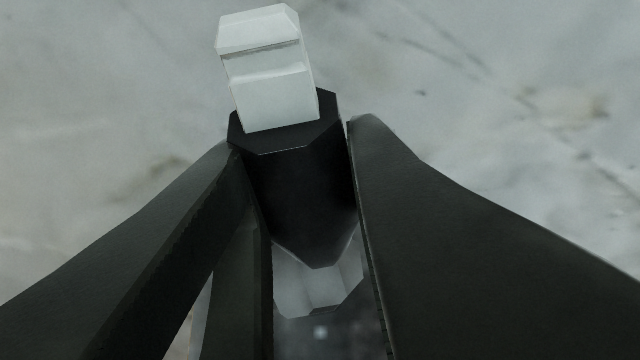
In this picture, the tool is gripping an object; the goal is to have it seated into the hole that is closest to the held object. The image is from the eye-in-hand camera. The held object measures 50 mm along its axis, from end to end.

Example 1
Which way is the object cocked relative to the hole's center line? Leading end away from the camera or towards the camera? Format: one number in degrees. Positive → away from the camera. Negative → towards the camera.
-2

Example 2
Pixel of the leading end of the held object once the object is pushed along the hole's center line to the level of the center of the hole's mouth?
x=323, y=254

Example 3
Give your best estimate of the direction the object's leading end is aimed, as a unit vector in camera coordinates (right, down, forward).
[0.20, 0.74, 0.65]

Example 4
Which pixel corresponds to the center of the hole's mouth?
x=308, y=269

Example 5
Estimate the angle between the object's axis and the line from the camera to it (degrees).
43°

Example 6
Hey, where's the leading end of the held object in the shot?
x=321, y=250

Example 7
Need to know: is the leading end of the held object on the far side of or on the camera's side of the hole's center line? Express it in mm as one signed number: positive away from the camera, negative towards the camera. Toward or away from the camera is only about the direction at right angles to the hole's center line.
2.2

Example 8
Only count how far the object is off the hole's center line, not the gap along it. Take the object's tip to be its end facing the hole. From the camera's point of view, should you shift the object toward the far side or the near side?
The near side

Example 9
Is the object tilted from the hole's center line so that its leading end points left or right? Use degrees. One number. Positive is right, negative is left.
-1

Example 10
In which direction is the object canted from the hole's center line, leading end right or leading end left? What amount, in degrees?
Left, 1°

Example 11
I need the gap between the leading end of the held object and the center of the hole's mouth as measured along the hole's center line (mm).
1.3 mm

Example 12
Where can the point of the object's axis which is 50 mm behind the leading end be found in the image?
x=251, y=13
